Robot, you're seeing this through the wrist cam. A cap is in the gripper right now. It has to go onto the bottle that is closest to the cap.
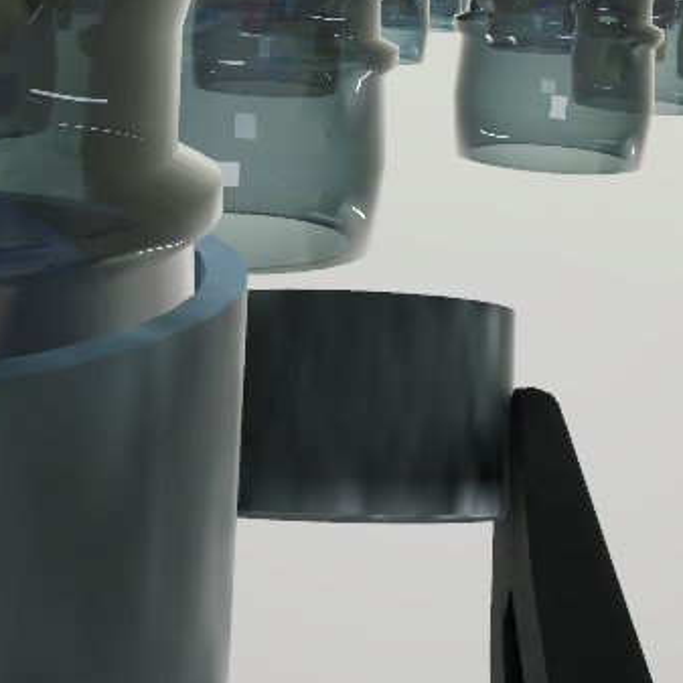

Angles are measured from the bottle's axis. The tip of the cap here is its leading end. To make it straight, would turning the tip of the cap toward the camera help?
Yes
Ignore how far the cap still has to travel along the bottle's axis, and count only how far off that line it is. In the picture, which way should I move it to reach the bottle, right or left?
left
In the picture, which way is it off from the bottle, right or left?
right
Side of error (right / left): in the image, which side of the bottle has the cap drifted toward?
Right
